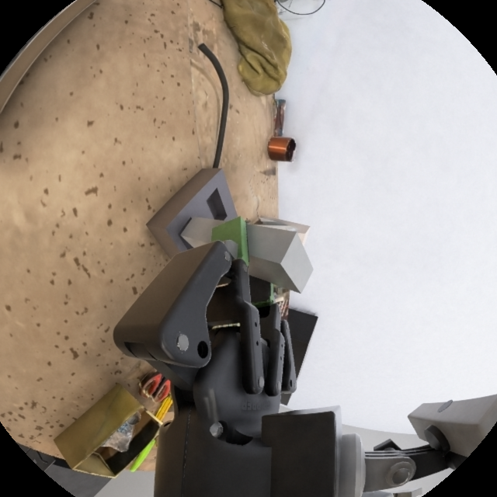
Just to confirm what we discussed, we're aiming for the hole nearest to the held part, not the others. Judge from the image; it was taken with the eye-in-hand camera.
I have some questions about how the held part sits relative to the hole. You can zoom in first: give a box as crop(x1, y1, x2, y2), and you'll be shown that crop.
crop(130, 140, 370, 380)
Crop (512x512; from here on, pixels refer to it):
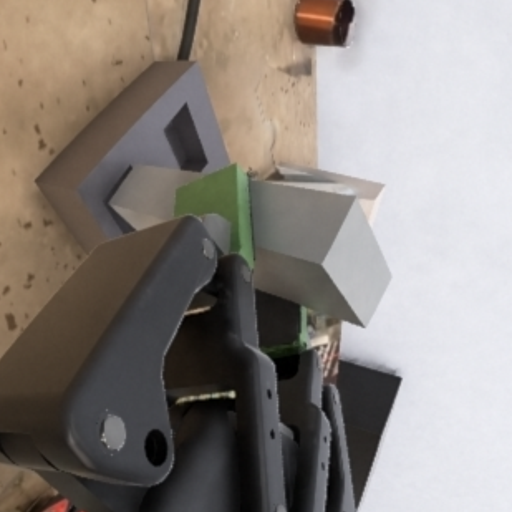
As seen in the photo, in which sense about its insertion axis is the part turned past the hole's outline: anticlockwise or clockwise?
anticlockwise
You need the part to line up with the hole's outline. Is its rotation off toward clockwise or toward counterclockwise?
It's off toward counterclockwise.
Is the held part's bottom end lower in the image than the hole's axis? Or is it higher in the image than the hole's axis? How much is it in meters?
higher, 0.002 m
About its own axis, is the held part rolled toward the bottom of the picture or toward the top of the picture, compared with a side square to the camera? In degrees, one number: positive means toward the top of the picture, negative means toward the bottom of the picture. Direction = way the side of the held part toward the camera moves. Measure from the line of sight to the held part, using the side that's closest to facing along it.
26
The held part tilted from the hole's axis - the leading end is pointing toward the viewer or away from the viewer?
away
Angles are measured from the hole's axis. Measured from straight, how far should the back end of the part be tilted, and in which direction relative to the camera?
17°, away from the camera
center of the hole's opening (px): x=134, y=213
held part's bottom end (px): x=149, y=212
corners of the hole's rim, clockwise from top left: x=130, y=164, x=162, y=225, x=138, y=259, x=101, y=199
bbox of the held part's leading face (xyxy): [106, 164, 187, 256]
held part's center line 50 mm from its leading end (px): x=222, y=232
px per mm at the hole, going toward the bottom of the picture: 2.1
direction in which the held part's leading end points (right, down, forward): [-0.72, -0.19, 0.67]
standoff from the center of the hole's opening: 0.011 m
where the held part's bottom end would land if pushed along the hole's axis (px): x=131, y=207
